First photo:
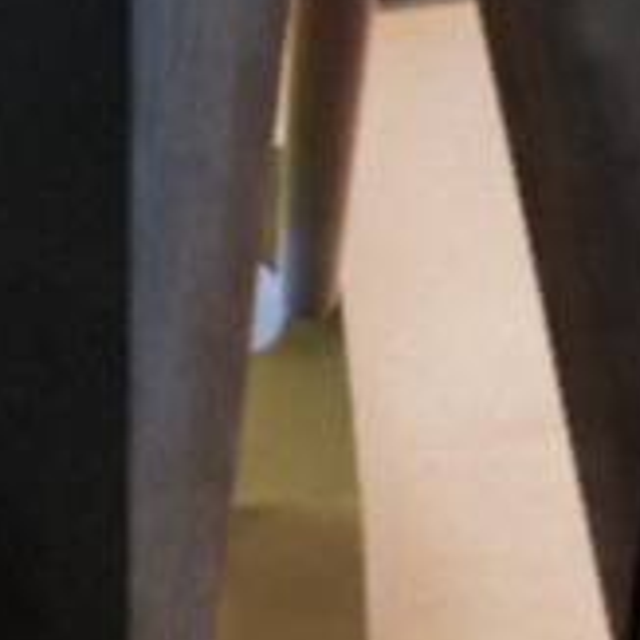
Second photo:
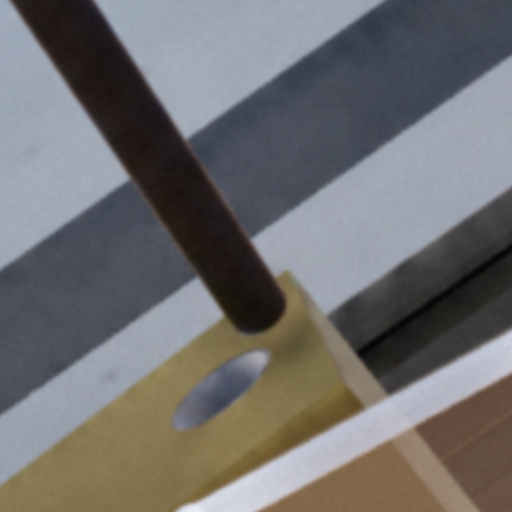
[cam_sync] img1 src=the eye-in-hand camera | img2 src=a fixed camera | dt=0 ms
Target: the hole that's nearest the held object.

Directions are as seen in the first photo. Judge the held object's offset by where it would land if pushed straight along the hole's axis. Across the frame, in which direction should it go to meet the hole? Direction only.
left

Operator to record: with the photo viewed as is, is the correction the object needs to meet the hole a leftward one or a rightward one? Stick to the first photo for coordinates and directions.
Leftward

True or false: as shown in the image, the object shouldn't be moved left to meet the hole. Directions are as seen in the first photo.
False

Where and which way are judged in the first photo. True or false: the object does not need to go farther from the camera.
False

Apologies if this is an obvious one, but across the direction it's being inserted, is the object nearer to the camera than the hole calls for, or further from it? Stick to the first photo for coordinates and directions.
nearer

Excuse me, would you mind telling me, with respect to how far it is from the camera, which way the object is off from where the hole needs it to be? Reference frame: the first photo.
Too near the camera

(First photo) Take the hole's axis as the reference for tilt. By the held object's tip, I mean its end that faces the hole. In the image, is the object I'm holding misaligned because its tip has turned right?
No

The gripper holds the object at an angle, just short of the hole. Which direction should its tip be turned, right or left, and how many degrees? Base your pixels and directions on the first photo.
Right, 4.3 degrees

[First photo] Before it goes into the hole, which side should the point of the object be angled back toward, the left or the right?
It should be angled back toward the right.

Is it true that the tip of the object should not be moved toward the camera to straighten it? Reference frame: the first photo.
No
